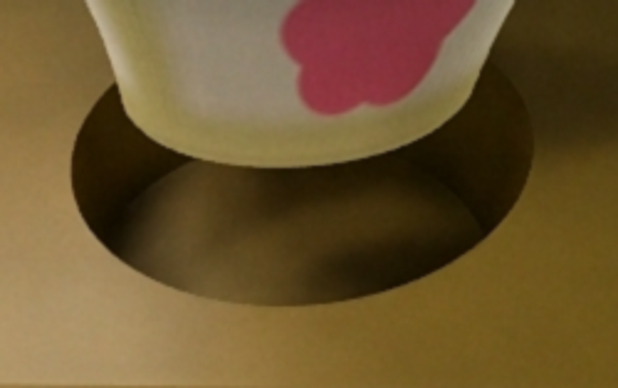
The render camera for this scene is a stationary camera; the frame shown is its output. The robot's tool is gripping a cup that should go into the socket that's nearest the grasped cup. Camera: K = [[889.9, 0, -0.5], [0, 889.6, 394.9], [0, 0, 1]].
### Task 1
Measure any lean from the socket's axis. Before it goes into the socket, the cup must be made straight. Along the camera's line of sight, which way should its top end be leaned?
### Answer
Toward the camera
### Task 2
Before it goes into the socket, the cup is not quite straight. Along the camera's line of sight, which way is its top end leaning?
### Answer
Away from the camera
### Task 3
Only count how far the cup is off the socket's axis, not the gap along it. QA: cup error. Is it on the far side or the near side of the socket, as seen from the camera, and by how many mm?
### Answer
Far side, 1.4 mm
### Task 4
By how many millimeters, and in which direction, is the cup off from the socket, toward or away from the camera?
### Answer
1.4 mm away from the camera
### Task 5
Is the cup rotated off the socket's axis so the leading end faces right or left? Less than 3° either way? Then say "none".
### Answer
none
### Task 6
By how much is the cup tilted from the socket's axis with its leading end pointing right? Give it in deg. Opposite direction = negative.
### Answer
-1.2
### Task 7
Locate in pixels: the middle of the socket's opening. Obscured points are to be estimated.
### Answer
(285, 139)
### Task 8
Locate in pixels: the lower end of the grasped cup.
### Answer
(288, 86)
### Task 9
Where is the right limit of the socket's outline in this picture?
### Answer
(532, 127)
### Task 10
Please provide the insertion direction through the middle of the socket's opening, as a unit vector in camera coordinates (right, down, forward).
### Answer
[0.23, 0.57, 0.79]
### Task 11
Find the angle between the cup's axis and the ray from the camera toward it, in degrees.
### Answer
64.9
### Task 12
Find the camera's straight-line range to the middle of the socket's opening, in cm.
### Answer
12.4 cm
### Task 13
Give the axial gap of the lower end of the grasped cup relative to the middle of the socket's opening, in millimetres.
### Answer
7.0
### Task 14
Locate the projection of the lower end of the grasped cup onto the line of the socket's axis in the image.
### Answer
(287, 93)
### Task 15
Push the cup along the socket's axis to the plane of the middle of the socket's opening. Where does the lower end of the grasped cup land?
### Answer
(287, 132)
